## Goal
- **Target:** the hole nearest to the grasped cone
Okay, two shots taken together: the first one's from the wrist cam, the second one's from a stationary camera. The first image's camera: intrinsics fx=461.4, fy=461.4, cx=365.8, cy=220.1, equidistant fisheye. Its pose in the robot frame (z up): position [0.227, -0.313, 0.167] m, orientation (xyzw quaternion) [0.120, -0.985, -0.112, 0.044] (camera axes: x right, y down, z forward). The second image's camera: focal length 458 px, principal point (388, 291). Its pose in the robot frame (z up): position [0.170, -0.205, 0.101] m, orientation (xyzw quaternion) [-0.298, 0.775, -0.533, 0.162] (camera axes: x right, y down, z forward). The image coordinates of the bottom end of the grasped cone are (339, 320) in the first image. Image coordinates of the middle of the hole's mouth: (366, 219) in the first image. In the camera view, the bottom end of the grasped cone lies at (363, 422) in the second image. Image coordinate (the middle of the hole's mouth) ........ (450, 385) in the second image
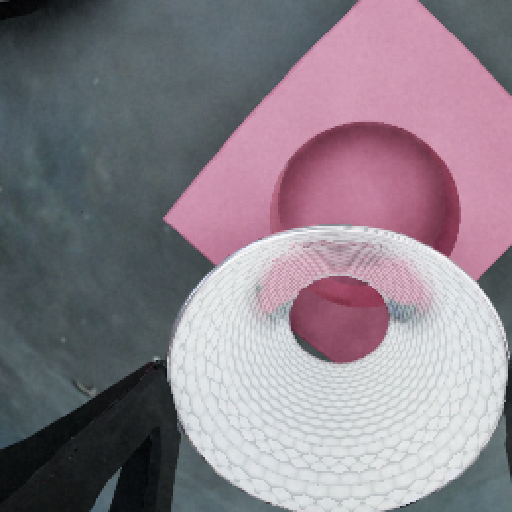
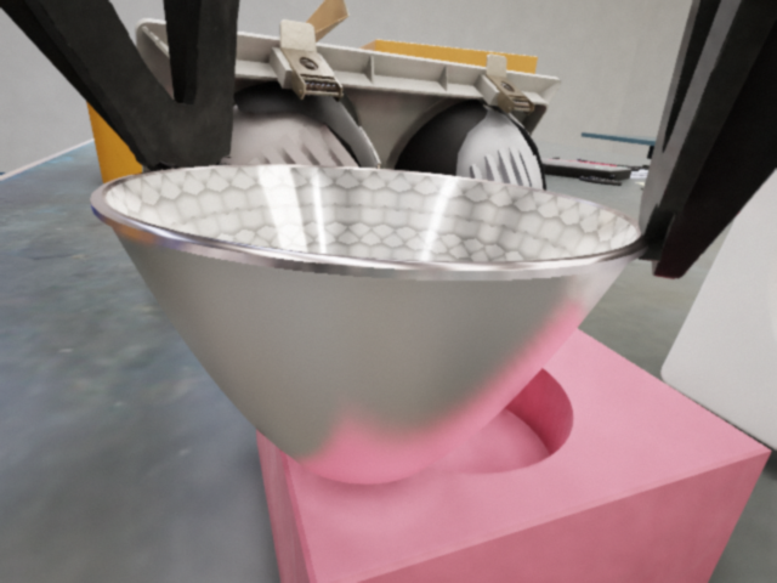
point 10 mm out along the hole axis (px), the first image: (368, 227)
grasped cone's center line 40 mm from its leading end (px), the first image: (338, 398)
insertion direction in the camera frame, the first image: [-0.06, -0.23, 0.97]
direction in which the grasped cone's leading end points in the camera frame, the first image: [-0.05, -0.20, 0.98]
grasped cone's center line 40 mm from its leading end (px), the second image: (378, 199)
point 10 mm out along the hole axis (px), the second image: (455, 347)
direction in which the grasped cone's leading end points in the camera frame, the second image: [-0.07, 0.94, 0.35]
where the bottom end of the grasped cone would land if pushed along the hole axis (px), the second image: (362, 448)
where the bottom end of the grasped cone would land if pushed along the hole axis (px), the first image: (339, 312)
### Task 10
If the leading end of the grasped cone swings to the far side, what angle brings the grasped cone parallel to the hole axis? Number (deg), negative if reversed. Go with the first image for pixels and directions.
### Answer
-2
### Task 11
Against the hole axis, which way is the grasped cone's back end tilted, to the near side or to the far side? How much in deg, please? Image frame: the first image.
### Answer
near side, 2°
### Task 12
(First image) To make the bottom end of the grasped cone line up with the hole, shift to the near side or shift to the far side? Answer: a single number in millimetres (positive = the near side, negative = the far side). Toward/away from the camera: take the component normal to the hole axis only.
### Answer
27
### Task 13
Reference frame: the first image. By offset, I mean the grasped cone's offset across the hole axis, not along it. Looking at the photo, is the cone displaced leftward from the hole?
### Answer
Yes
